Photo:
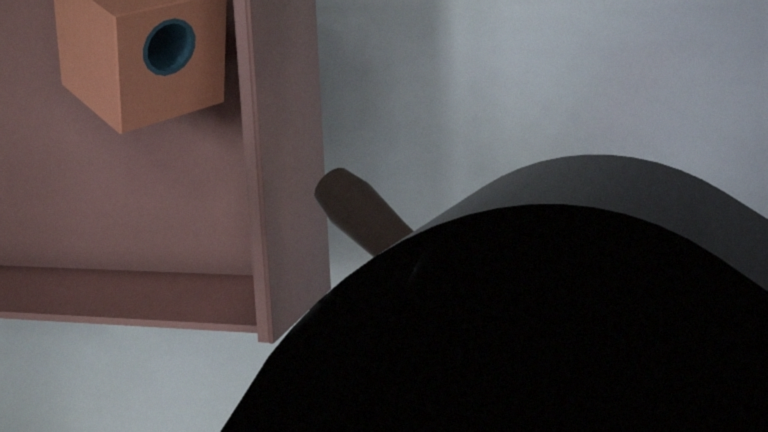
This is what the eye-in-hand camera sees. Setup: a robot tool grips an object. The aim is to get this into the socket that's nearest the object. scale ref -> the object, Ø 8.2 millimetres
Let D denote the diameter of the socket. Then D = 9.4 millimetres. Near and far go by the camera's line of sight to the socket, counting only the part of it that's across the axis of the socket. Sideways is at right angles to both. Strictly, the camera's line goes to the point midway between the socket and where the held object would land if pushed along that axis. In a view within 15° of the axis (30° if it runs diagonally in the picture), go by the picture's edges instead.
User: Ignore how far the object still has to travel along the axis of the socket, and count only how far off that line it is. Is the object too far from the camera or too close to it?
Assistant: Too close to the camera, by 1.2 mm.
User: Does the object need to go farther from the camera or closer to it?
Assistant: Farther from the camera, by 1.2 mm.
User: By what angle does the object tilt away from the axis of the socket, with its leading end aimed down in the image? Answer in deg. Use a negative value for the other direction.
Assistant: -6
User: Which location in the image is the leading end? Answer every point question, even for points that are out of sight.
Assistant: [331, 185]
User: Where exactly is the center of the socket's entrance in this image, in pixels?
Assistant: [169, 47]
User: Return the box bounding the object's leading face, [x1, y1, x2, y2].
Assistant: [312, 166, 350, 204]
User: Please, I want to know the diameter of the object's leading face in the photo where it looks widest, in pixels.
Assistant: 46 px
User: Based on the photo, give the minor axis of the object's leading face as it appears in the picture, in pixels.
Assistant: 25 px
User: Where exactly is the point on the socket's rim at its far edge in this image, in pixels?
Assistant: [185, 59]
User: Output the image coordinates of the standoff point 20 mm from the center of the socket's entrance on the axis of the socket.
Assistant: [233, 93]
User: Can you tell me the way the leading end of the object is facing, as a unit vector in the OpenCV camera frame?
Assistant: [-0.64, -0.59, 0.50]
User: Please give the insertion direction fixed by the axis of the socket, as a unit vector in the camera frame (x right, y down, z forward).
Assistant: [-0.69, -0.50, 0.53]
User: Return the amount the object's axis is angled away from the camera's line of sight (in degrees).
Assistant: 56°
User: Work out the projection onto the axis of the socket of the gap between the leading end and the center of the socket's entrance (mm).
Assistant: 49.4 mm
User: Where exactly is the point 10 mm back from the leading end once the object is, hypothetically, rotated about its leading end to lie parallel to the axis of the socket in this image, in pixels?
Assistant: [375, 217]
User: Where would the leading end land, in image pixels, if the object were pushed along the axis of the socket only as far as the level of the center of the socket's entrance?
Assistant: [157, 56]
